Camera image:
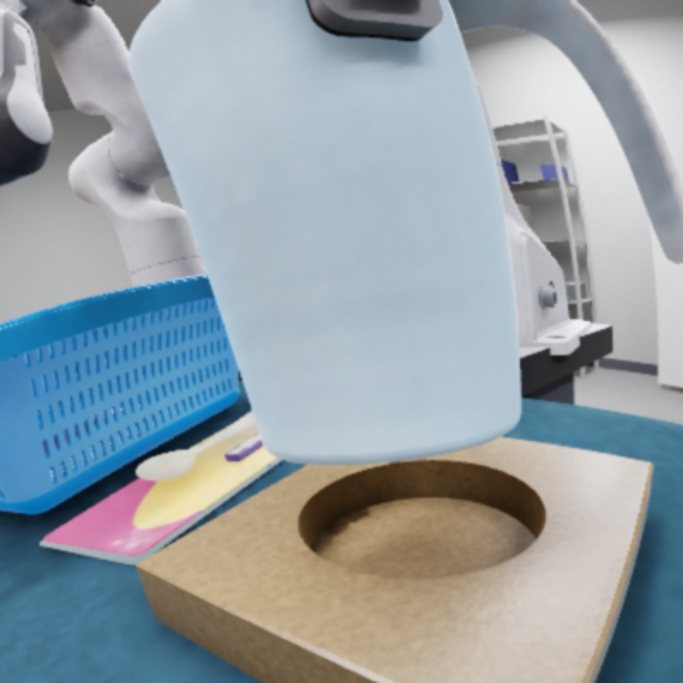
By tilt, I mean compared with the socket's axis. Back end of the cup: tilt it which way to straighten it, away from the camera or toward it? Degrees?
Toward the camera, 6°

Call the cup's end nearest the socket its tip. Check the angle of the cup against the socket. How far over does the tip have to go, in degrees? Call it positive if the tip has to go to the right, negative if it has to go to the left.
-2°

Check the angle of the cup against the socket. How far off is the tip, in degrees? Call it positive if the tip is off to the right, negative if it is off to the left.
+2°

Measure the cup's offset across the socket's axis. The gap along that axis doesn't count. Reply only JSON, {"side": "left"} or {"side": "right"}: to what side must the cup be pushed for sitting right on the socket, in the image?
{"side": "right"}

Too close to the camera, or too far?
Too close.
